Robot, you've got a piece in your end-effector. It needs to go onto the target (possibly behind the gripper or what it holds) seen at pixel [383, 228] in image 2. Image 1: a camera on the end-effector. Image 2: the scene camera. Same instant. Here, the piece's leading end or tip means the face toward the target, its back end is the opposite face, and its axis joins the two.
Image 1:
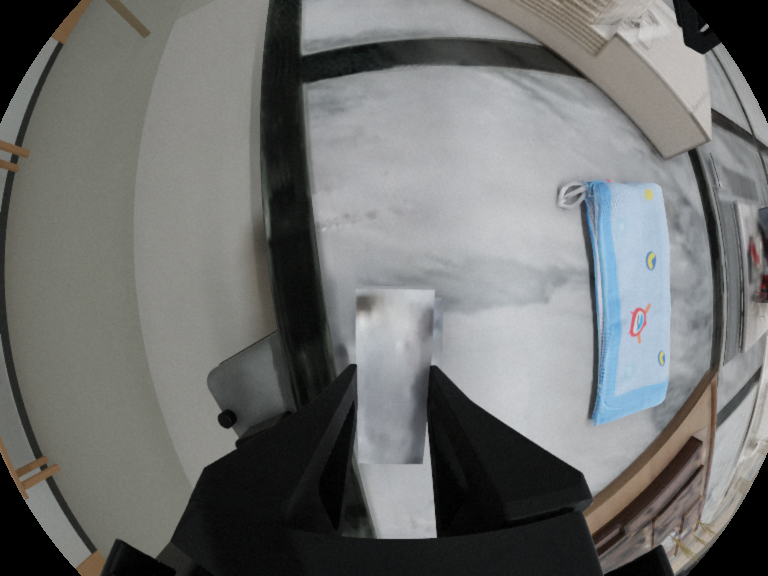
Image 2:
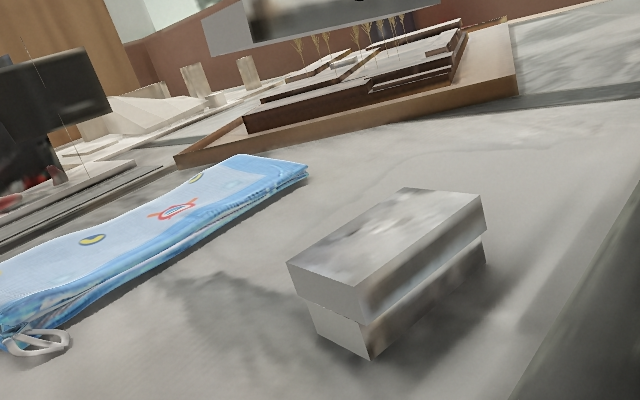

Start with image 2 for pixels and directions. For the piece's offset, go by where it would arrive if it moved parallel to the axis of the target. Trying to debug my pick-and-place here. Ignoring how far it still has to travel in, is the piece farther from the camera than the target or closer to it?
Closer

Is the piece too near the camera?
Yes

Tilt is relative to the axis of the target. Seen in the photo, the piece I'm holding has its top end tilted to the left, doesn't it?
No

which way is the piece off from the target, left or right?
right

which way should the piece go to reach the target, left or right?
left

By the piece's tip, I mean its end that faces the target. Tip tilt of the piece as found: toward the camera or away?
As found, the tip is tilted 3° toward the camera.

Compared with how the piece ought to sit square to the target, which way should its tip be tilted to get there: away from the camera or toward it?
Away from the camera

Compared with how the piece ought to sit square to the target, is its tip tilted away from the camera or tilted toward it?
Toward it
